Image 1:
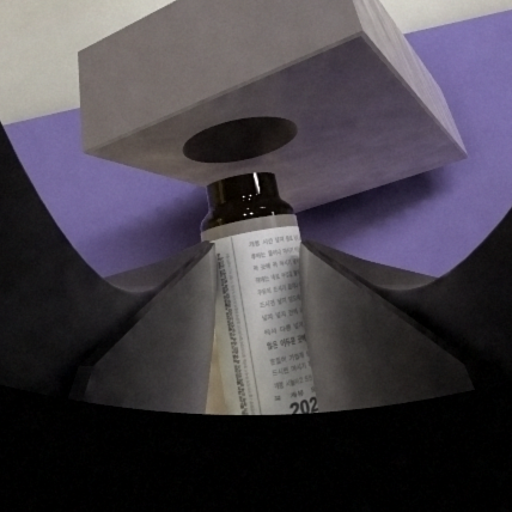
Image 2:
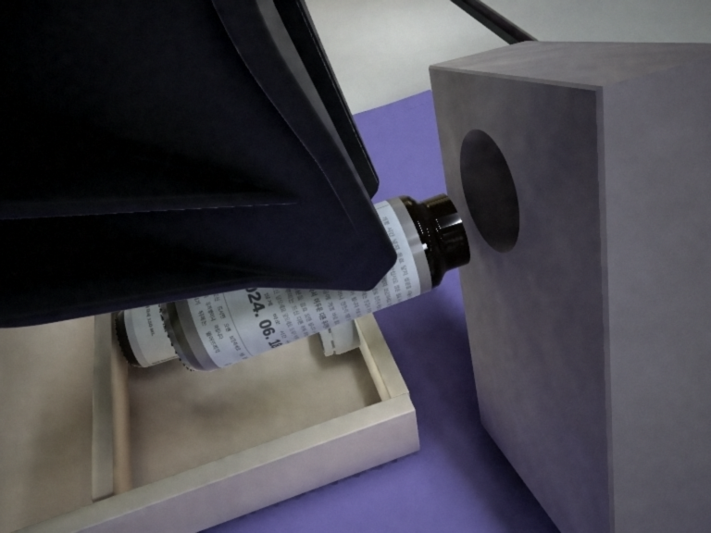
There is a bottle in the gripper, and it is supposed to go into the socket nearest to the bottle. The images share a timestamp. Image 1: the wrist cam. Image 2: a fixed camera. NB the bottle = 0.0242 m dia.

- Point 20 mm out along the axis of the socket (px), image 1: (256, 223)
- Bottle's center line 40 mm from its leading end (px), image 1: (272, 355)
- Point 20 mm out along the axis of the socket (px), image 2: (404, 216)
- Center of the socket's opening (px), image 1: (240, 141)
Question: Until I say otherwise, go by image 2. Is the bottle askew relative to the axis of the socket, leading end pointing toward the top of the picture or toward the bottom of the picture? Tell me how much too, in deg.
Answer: Up, 3.4°
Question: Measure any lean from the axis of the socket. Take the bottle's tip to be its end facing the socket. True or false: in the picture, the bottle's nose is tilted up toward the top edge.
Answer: True
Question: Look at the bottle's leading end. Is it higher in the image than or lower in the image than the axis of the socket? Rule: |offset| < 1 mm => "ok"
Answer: Lower
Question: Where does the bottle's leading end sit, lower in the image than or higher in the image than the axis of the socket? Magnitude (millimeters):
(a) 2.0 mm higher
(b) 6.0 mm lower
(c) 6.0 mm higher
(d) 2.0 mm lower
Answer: b
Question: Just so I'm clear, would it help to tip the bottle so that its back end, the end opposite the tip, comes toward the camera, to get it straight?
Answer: Yes
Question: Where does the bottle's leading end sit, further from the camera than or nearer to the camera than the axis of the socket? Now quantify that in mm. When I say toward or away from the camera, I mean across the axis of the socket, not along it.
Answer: Further, 10.0 mm
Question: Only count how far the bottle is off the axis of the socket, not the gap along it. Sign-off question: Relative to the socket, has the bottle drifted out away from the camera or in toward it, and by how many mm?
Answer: Out away from the camera, 10.0 mm
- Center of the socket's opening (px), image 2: (487, 192)
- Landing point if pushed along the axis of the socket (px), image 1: (236, 158)
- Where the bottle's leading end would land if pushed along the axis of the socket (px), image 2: (478, 221)
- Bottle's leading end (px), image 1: (240, 181)
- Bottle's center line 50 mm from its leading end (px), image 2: (258, 300)
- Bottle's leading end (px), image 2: (454, 228)
